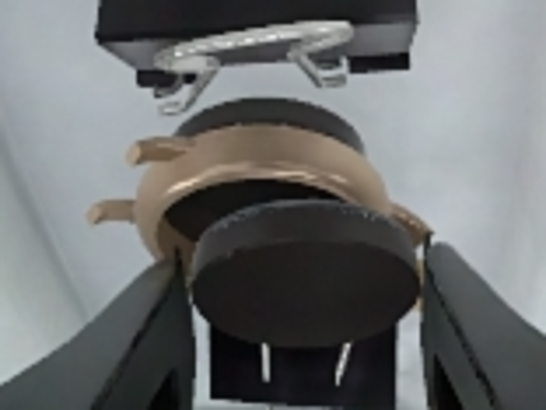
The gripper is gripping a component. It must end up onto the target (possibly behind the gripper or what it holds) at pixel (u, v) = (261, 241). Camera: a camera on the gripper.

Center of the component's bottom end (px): (304, 260)
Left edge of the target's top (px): (140, 240)
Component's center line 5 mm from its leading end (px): (305, 288)
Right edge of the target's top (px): (383, 238)
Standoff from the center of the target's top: 6.9 mm
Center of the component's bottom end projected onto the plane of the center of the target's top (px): (303, 223)
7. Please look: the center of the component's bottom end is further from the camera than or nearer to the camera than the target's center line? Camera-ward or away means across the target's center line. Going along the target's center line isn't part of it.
Nearer
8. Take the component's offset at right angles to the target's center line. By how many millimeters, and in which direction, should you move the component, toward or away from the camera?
5.1 mm away from the camera
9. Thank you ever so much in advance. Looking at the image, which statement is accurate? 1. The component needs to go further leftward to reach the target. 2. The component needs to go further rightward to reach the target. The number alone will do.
1
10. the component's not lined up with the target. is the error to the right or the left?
to the right
